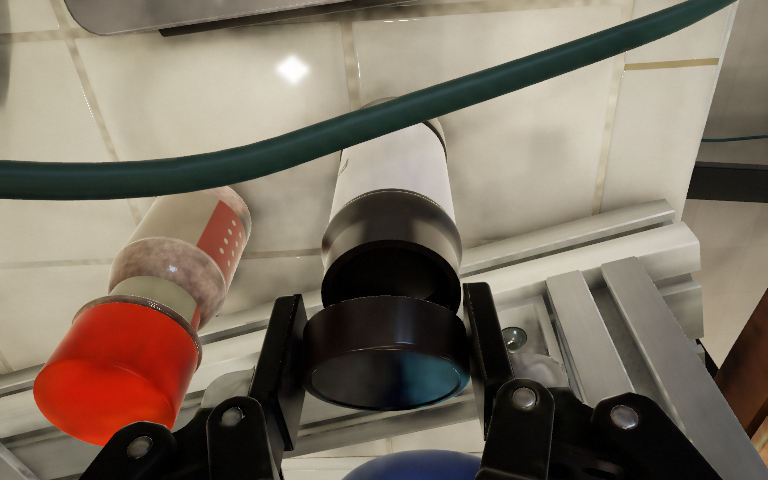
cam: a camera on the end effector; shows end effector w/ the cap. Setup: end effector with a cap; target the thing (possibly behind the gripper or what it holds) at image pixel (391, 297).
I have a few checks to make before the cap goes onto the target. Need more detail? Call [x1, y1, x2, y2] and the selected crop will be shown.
[240, 180, 540, 480]
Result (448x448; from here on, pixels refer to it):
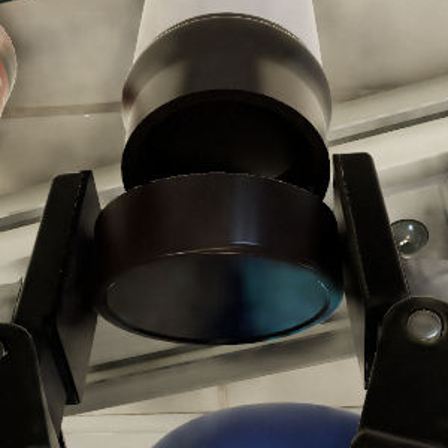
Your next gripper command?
Swing the cap's tail end 20 degrees nearer to the camera, pivoting on its leading end. Move the cap 1.7 mm to the right and 6.0 mm nearer to the camera. Then slide it straight on.
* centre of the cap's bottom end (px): [216, 232]
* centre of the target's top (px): [225, 175]
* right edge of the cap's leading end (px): [336, 232]
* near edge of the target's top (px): [226, 88]
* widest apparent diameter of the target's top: 211 px
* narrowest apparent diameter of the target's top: 160 px
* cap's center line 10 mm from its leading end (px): [216, 283]
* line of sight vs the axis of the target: 40 degrees
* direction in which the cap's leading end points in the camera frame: [-0.01, -0.81, 0.59]
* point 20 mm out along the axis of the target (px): [225, 251]
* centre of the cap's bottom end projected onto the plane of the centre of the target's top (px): [216, 199]
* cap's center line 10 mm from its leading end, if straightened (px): [215, 273]
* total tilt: 20 degrees
